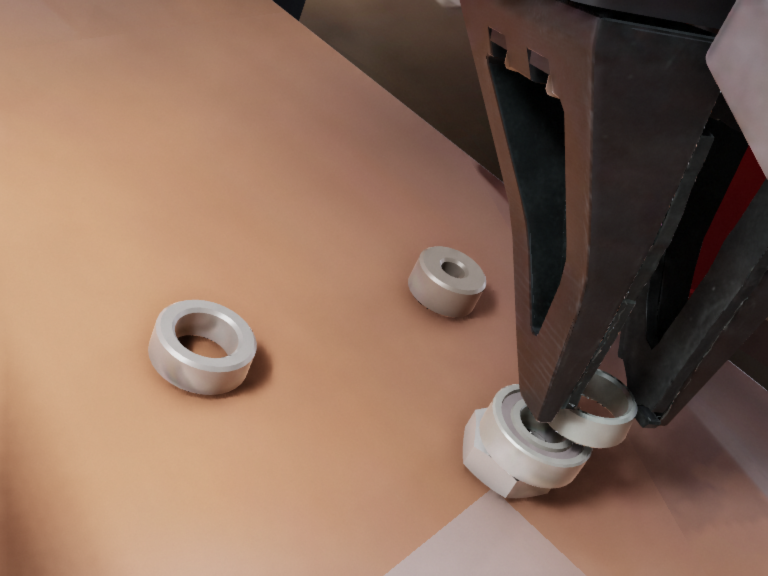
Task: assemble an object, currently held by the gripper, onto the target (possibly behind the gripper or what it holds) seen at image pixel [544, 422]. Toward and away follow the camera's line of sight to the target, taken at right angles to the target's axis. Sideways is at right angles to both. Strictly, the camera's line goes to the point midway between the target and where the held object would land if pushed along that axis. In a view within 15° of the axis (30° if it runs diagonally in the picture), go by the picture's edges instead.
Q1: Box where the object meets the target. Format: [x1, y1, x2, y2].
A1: [390, 280, 680, 570]
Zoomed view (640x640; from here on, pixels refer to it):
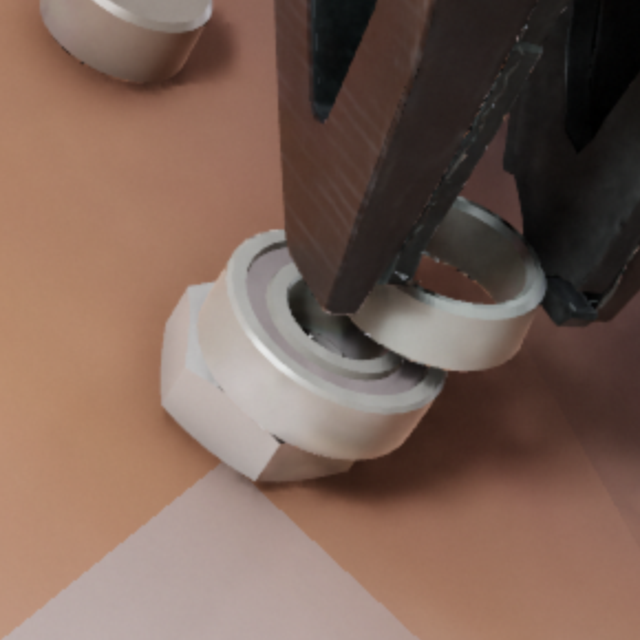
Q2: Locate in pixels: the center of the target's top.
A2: (340, 314)
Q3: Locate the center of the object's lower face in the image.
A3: (424, 307)
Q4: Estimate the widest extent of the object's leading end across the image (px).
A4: 203
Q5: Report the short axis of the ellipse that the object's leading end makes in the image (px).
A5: 112
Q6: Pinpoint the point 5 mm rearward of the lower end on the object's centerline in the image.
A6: (443, 264)
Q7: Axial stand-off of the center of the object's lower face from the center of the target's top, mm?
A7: 3 mm
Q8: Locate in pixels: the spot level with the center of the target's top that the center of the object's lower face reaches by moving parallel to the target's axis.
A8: (411, 328)
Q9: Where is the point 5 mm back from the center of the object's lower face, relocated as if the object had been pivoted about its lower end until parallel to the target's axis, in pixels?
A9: (450, 268)
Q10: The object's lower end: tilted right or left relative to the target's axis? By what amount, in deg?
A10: 8 degrees right
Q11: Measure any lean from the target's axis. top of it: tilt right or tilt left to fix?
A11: right
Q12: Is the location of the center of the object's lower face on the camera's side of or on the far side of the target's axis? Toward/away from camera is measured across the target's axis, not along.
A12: far side
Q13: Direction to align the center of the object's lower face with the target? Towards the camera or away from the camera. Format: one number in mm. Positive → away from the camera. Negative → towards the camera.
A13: -4
